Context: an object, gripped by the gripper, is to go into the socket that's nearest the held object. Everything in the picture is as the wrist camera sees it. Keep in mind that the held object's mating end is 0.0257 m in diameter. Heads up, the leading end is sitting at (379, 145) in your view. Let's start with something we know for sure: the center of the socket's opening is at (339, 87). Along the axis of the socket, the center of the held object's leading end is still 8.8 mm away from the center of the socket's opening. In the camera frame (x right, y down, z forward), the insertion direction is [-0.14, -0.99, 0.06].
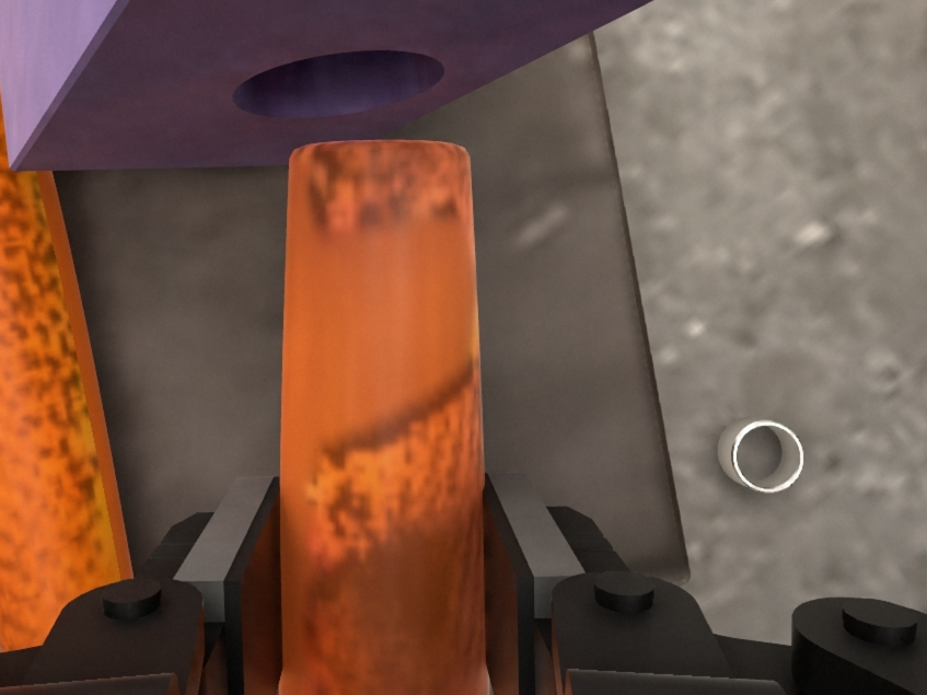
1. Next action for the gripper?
Swing the object's rear end 8° right and 8° toward the camera, pivoting on its leading end. Shift the object 4 mm left and 3 mm away from the camera. Then push it straight in.
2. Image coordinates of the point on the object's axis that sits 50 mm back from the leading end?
(382, 532)
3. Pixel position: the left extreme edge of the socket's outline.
(233, 103)
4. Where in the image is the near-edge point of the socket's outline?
(331, 53)
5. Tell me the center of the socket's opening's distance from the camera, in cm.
11.2 cm
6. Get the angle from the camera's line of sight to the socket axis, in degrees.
74°
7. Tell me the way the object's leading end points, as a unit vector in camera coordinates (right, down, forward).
[-0.01, -1.00, -0.08]
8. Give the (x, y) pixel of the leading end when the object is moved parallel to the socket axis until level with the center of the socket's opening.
(369, 77)
